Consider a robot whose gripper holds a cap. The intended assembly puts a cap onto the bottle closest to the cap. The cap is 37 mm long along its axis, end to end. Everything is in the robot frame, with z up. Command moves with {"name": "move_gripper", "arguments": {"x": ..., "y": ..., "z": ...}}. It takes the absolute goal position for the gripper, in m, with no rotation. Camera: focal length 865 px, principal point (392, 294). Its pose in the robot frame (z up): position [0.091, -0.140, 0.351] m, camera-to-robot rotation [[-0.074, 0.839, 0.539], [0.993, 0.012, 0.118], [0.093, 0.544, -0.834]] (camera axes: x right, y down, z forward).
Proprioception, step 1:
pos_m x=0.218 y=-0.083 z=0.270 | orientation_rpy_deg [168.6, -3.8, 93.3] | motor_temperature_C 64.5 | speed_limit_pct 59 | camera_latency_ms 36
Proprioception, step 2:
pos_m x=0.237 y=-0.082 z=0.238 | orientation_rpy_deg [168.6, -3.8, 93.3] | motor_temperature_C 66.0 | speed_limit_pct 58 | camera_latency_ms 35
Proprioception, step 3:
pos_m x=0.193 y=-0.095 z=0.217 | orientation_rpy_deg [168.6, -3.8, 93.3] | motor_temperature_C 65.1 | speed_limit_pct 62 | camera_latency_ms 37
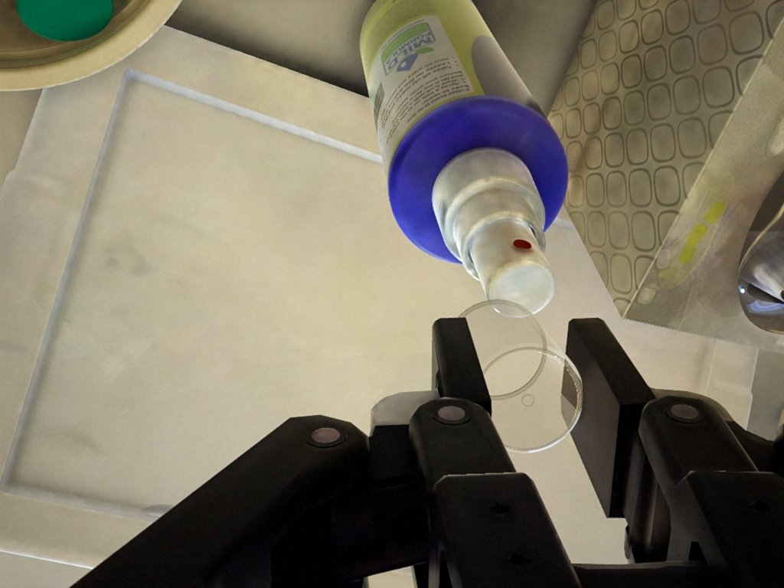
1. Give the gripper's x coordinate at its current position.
0.193
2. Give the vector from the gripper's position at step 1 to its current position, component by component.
x=-0.025 y=-0.012 z=-0.053
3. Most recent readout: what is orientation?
[168.6, -3.8, 93.3]
